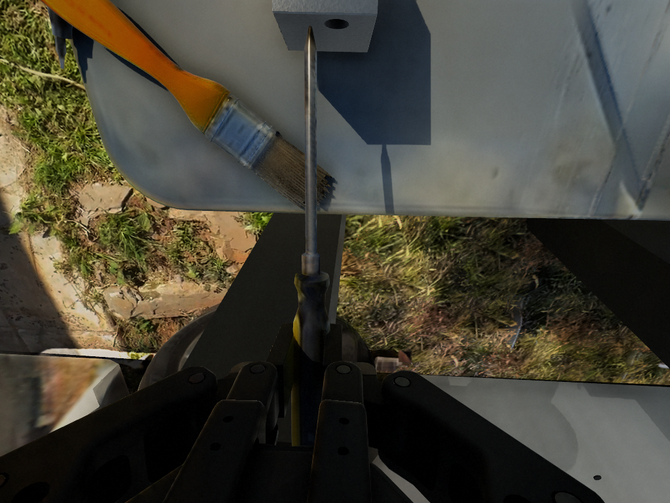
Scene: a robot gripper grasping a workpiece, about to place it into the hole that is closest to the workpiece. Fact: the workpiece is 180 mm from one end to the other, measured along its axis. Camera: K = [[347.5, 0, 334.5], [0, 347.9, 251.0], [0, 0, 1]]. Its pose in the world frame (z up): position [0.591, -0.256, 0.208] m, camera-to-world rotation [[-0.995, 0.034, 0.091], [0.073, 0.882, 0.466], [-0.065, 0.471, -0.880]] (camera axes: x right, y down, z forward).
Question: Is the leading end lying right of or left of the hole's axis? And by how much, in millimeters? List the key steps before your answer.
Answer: Leading end at (310, 26), hole at (336, 24)
Gap along the axis ≈ 2.1 mm
Pushed straight in, it lands at (310, 20)
Its miss has a component of 26.4 px left
Scale that way ≈ 2.73 px/mm
Offset = 26.4 / 2.73 = 9.7 mm
Answer: left, 9.7 mm

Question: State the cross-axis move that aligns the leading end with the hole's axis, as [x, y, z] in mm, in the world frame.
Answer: [-9.2, 1.7, -3.6]

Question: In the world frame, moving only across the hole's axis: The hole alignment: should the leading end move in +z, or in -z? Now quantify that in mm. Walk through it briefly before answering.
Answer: Move right ≈ 9.6 mm, along [-0.99, 0.10, -0.09]
Move away from the camera ≈ 2.8 mm, along [0.12, 0.24, -0.96]
z: 9.6 × -0.09 + 2.8 × -0.96 = -3.6 mm
Answer: -z, 3.6 mm

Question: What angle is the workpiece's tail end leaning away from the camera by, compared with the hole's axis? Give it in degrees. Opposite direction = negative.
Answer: -1

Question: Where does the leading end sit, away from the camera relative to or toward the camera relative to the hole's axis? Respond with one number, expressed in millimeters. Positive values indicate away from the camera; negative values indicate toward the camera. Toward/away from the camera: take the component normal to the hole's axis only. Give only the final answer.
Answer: -2.8

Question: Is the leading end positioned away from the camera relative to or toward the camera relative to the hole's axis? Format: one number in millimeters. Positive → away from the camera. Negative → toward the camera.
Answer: -2.8

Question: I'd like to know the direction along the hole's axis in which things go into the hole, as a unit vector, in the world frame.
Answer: [-0.08, -0.96, -0.25]

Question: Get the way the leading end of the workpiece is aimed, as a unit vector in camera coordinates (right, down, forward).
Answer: [0.02, -0.98, -0.21]

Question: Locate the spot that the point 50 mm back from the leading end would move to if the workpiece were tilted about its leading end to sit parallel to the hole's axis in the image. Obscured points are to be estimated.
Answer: (309, 168)
